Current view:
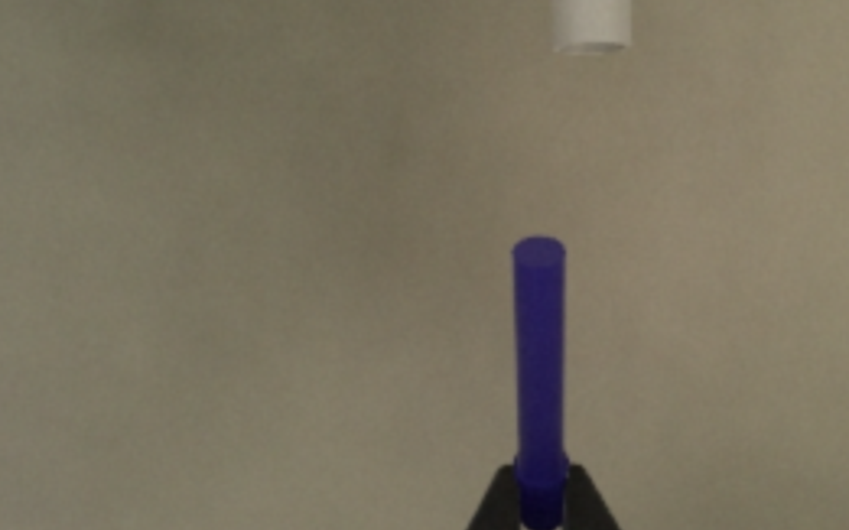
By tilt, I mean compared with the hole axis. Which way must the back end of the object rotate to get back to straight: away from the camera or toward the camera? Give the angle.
Toward the camera, 27.6°
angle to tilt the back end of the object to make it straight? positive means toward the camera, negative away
+27.6°
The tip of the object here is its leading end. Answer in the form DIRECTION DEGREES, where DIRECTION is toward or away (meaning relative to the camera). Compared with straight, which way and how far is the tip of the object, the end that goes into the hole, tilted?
toward 27.6
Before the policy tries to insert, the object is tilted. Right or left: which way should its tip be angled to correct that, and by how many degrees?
Left, 1.5 degrees
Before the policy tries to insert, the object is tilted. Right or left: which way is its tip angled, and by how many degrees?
Right, 1.5 degrees
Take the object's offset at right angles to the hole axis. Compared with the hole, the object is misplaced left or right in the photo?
Left
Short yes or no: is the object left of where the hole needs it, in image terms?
Yes
